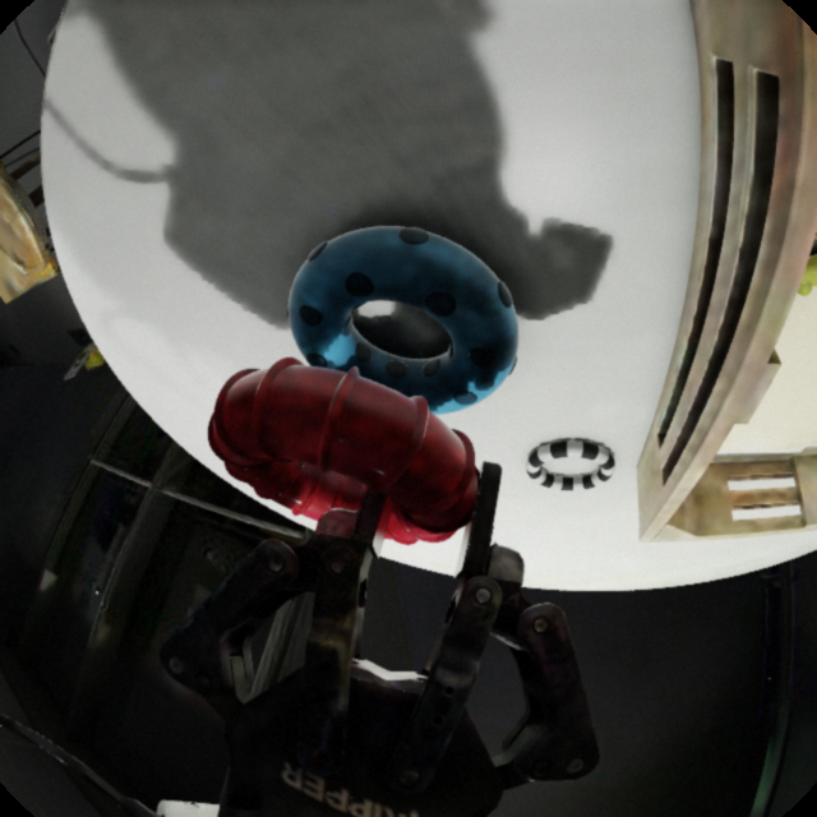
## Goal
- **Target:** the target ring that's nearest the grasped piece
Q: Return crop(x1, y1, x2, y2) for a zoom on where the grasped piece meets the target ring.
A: crop(190, 200, 560, 570)
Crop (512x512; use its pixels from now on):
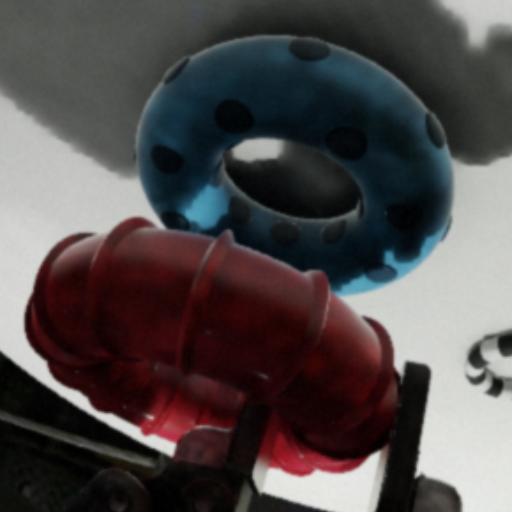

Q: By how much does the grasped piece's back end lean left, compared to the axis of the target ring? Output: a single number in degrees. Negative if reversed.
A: 1.1

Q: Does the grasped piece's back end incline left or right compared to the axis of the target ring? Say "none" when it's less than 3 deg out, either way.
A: none

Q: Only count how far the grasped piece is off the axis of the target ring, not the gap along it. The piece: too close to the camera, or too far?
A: Too far

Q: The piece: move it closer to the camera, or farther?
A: Closer

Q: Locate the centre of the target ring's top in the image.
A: [277, 221]

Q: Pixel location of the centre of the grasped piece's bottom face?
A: [225, 322]

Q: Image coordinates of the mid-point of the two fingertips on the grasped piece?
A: [349, 362]

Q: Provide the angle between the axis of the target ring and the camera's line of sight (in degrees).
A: 51.4 deg

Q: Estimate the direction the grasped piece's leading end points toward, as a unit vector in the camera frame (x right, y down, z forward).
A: [0.24, -0.81, 0.54]

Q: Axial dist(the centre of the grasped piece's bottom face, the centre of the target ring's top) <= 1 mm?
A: No

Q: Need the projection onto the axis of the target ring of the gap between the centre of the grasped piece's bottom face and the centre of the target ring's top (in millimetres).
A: 31.0 mm

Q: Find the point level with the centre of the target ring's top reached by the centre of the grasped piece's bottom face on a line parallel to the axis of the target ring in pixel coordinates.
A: [256, 234]
